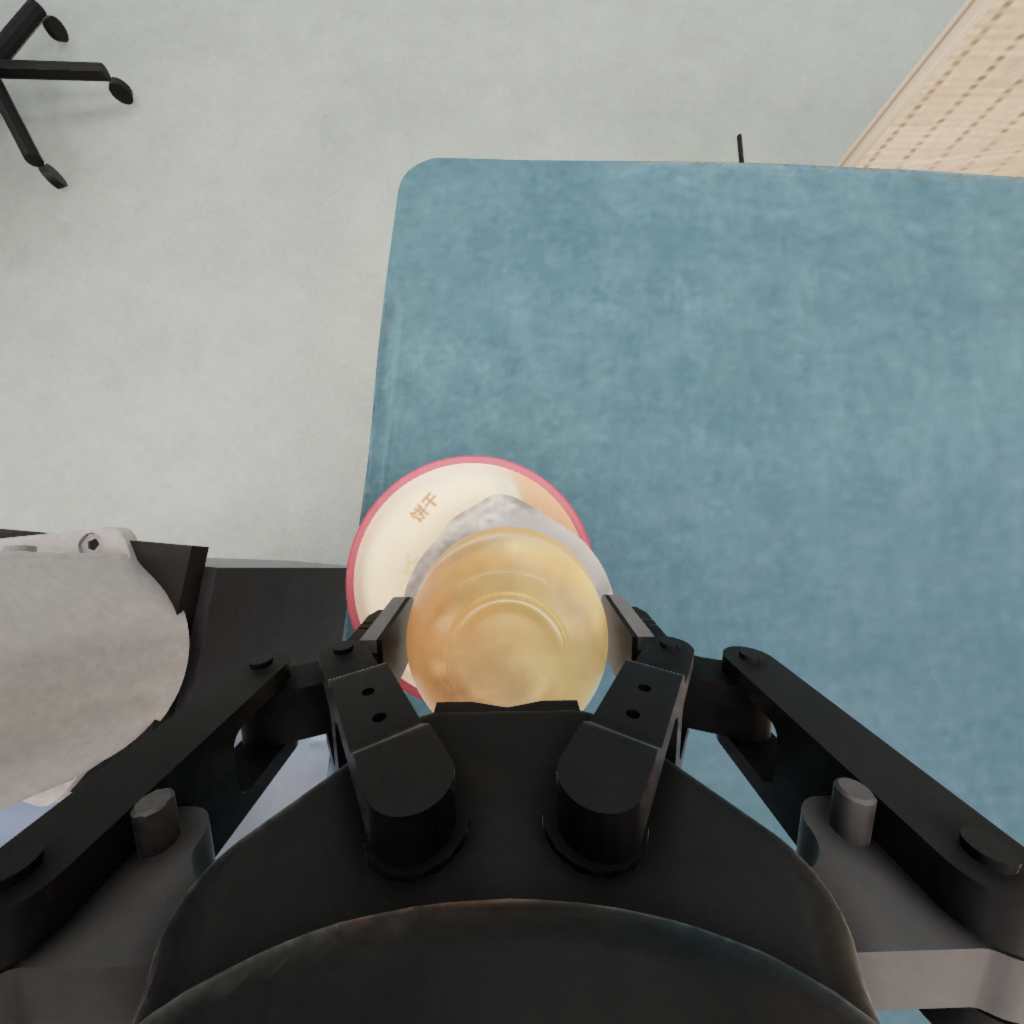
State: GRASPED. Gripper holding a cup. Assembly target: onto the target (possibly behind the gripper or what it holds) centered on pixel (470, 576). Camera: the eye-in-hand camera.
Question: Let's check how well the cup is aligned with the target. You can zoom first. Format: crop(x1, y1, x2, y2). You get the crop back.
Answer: crop(220, 330, 790, 900)
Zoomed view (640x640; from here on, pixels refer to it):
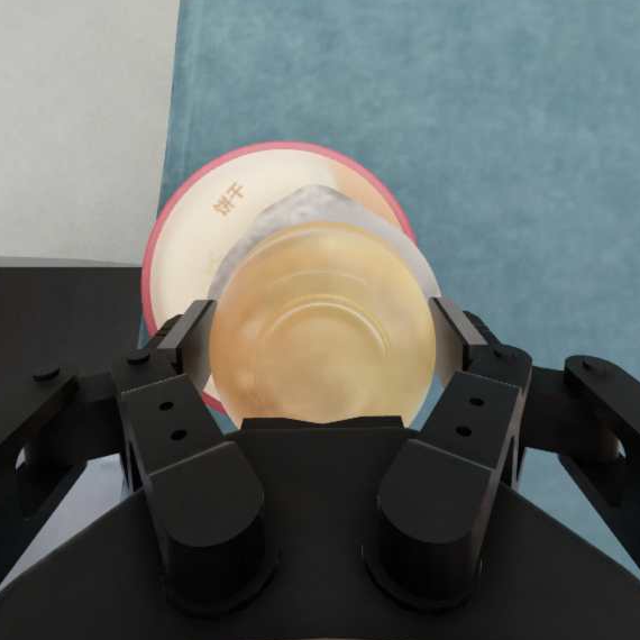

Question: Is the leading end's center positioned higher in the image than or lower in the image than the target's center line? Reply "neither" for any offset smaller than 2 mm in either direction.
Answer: lower

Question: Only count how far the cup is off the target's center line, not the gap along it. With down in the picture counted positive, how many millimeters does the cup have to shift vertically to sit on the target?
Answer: -12.6 mm

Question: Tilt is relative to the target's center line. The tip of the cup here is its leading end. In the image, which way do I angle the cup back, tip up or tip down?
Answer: Tip down

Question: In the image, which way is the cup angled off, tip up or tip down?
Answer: Tip up

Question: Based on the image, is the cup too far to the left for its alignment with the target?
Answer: No
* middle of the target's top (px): (281, 276)
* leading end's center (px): (322, 310)
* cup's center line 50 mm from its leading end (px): (320, 342)
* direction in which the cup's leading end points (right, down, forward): [0.00, 0.08, 1.00]

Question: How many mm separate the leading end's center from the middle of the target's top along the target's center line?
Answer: Can't tell exactly from nearly end-on: probably 2 to 21 mm. A side view would settle it.
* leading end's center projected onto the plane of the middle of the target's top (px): (322, 306)
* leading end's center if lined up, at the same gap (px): (277, 277)
